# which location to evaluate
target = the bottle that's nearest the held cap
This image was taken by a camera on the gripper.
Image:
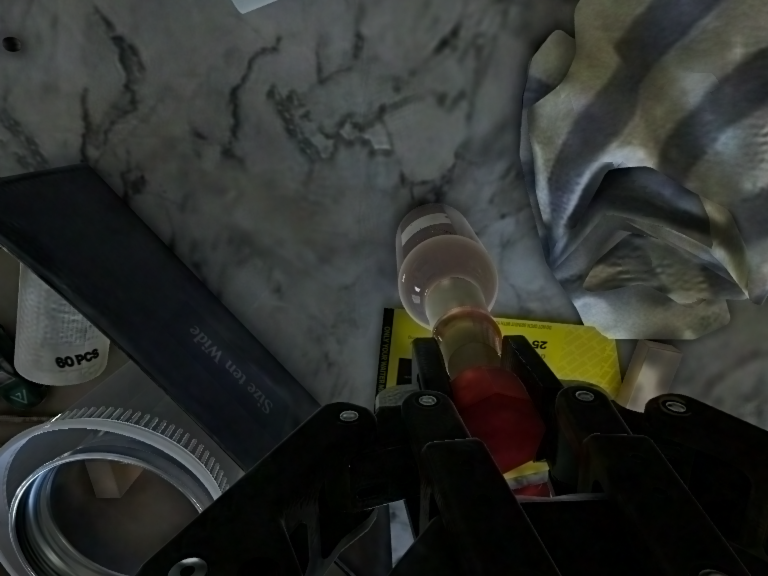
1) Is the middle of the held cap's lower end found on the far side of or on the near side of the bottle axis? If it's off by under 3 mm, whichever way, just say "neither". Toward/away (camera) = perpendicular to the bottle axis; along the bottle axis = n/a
near side
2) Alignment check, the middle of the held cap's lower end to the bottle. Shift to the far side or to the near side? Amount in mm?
far side, 6.8 mm
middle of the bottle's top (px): (474, 366)
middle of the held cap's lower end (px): (484, 404)
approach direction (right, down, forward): [0.01, -0.33, 0.94]
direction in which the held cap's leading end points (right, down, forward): [-0.05, -0.32, 0.95]
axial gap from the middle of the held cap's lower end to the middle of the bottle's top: 34.2 mm
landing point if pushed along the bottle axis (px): (467, 349)
